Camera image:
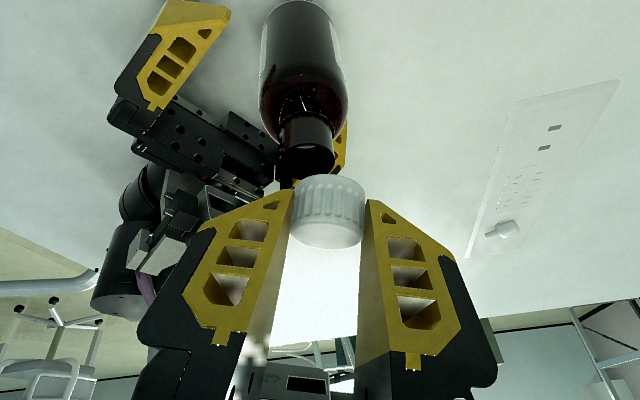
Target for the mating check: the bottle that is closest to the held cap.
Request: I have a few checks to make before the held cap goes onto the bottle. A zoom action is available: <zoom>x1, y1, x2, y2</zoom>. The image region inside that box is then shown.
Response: <zoom>250, 110, 400, 260</zoom>
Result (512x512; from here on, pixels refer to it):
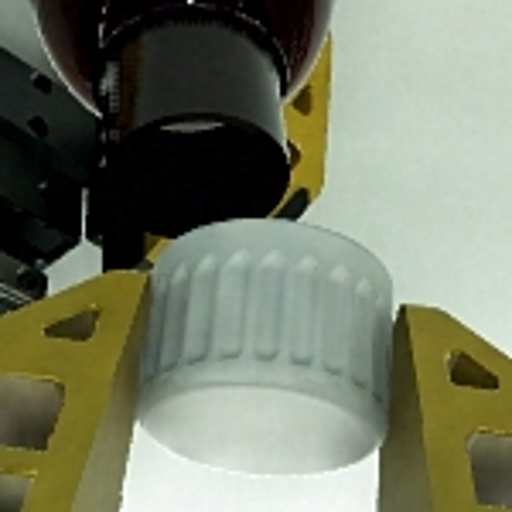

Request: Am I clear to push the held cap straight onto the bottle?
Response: No. Tilt the held cap's tail end 10 degrees to the right and 5 degrees nearer to the camera, pivoting on its leading end. Shift the held cap 8.6 mm to the left and 1.6 mm further from the camera. Then guide it straight on.

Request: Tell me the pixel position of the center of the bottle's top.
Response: [196, 180]

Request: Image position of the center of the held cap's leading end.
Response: [272, 286]

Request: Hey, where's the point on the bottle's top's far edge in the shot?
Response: [203, 240]

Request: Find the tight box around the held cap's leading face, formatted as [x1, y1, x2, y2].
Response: [152, 217, 393, 344]

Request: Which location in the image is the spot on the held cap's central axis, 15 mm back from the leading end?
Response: [262, 395]

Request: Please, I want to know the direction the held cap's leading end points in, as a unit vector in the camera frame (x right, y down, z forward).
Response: [0.09, -0.86, 0.50]

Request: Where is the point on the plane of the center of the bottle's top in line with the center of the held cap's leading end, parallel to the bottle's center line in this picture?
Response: [259, 167]
